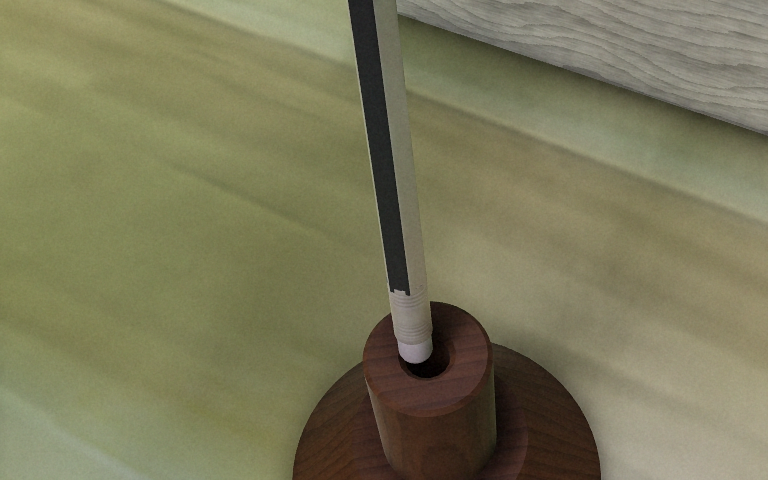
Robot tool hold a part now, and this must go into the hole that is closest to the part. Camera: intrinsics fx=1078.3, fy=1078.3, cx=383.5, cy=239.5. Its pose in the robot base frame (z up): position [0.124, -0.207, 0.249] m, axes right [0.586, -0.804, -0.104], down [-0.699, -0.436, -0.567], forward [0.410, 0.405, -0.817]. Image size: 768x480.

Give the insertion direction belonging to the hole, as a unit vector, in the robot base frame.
[0.00, 0.00, -1.00]
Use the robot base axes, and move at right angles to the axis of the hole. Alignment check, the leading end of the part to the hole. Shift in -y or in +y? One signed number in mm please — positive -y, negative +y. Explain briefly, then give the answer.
Move right ≈ 2.0 mm, along [0.68, -0.73, 0.00]
Move away from the camera ≈ 0.1 mm, along [0.73, 0.68, 0.00]
y: 2.0 × -0.73 + 0.1 × 0.68 = -1.4 mm
Answer: 1.4
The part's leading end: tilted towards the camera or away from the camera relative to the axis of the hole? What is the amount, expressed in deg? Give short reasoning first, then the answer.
If it were straight, the part would be seen about 29° from end-on
It's seen about 42° from end-on
Its rear end leans 42 - 29 = 13° away from the camera, so its leading end points towards the camera
Answer: towards, 13°
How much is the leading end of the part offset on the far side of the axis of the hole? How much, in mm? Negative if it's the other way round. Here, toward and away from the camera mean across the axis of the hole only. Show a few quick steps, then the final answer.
Leading end at x=416, y=353, hole at x=426, y=354
Gap along the axis ≈ 1.6 mm
Pushed straight in, it lands at x=416, y=356
Its miss has a component of 0.6 px towards the camera
Scale that way ≈ 4.45 px/mm
Offset = 0.6 / 4.45 = 0.1 mm
Answer: -0.1
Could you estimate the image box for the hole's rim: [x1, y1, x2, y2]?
[401, 332, 452, 377]
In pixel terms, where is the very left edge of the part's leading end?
x=399, y=355
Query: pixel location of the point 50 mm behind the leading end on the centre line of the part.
x=390, y=152
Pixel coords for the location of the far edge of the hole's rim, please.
x=423, y=332
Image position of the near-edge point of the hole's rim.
x=430, y=377
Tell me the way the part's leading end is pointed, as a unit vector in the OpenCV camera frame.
[0.11, 0.74, 0.67]
